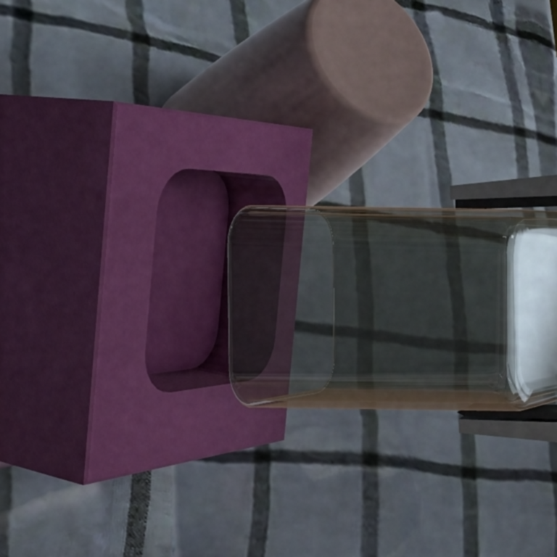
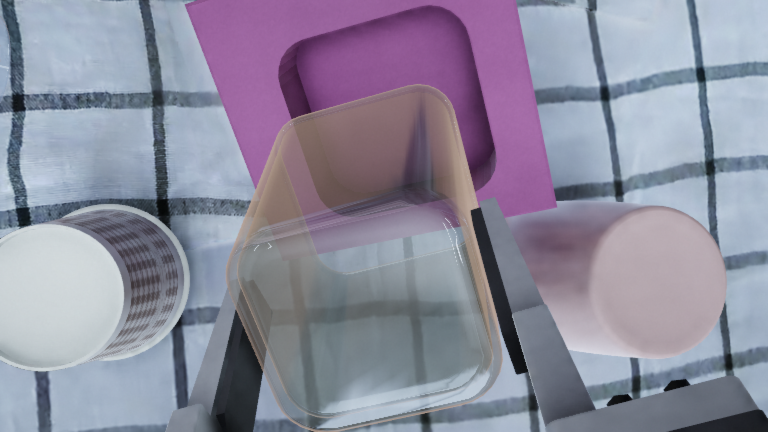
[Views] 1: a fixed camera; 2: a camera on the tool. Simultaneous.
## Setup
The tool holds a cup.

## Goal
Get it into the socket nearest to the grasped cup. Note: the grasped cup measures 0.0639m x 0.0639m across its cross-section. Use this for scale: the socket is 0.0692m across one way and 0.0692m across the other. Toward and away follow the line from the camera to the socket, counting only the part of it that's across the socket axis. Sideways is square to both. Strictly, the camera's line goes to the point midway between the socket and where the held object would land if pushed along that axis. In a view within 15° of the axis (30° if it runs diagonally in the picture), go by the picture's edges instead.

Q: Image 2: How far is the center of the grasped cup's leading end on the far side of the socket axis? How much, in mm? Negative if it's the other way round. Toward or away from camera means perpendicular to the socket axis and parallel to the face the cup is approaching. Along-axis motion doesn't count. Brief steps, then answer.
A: Image 2: leading end at (379, 186), socket at (387, 119)
Image 1: leading end at (284, 304), socket at (220, 279)
Let g be the gap along the axis, d the offset away from image 2's camera, and s the offset to the right in image 2
s ≈ 6.9 mm
In image 2 it looks 22.2 mm out along the axis: 0.31 g + 0.95 d - 0.04 s = 22.2
In image 1 it looks 21.9 mm out along the axis: 0.81 g + 0.5 d + 0.31 s = 21.9
Solving: g = 12.3 mm, d = 19.7 mm
So: +19.7
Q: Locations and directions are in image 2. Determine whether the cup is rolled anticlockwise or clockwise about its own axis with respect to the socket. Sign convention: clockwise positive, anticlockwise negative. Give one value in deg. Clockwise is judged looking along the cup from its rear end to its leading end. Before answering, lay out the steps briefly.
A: Across its leading end, its midline runs from (295, 208) to (467, 162)
Matched to the socket, that would run from (294, 208) to (467, 163)
So it's rolled about 0°
So: 0
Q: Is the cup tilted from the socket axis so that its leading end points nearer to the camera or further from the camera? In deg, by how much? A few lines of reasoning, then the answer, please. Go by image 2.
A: If it were straight, the cup would be seen about 24° from end-on
It's seen about 21° from end-on
Its rear end leans 24 - 21 = 3° nearer to the camera, so its leading end points further from the camera
So: further, 3 deg
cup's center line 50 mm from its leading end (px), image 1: (420, 305)
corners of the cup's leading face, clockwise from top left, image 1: (225, 204), (333, 208), (335, 391), (228, 411)
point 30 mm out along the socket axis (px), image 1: (298, 291)
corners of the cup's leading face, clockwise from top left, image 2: (264, 125), (445, 74), (487, 242), (322, 283)
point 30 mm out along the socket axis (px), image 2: (374, 146)
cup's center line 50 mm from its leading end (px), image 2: (374, 247)
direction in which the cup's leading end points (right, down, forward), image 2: [0.02, -0.39, 0.92]
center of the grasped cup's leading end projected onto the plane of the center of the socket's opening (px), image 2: (384, 173)
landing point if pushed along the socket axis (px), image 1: (253, 299)
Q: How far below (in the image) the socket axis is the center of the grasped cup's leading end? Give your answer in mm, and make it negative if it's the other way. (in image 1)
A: +4.5
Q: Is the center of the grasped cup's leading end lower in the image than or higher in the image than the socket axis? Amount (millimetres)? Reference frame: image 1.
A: lower, 4.5 mm
